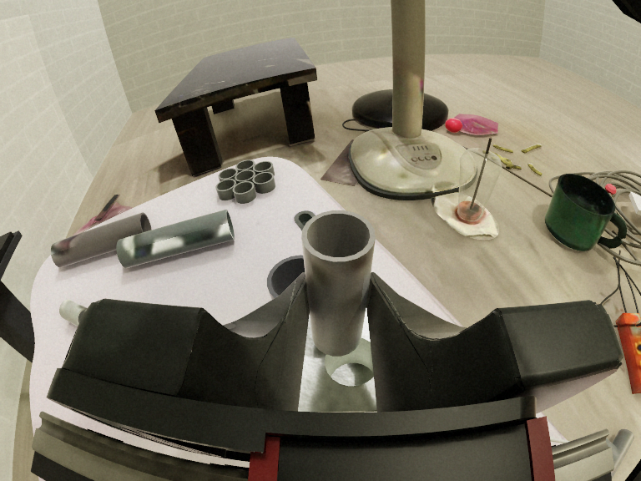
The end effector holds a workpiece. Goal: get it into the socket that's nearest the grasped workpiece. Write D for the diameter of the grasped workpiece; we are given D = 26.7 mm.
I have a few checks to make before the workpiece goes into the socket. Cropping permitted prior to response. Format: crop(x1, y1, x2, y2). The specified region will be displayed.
crop(200, 190, 450, 440)
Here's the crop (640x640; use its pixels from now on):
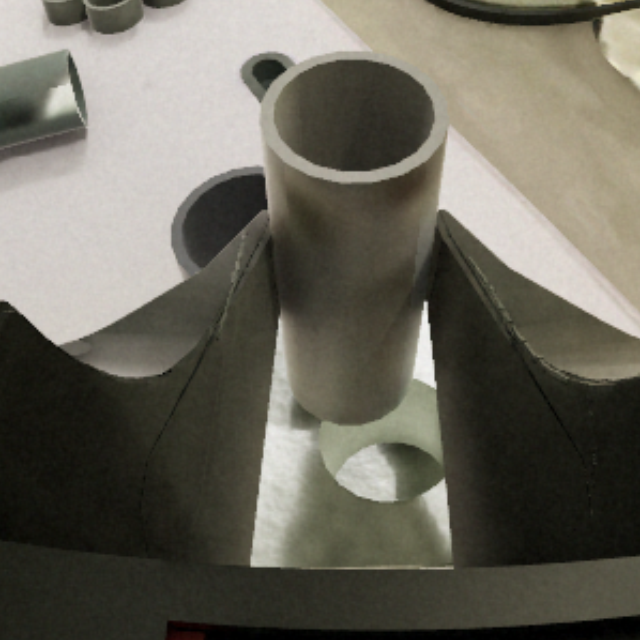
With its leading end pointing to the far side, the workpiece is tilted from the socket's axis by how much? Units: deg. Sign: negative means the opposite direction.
1
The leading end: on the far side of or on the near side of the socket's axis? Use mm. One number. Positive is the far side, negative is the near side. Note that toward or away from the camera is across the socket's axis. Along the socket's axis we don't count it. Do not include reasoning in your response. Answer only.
14.6
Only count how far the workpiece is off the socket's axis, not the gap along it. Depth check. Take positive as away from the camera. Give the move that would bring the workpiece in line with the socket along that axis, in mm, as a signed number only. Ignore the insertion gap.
-14.6
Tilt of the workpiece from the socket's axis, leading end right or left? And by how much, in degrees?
3° left
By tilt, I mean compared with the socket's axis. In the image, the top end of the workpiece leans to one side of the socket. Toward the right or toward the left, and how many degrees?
Toward the right, 3°
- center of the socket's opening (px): (390, 436)
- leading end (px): (350, 368)
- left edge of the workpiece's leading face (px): (286, 371)
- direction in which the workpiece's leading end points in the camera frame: [0.03, 0.70, 0.71]
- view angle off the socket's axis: 25°
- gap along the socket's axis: 4.3 mm
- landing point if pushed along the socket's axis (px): (351, 378)
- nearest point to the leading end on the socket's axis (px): (389, 427)
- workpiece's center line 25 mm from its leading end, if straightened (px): (343, 304)
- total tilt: 4°
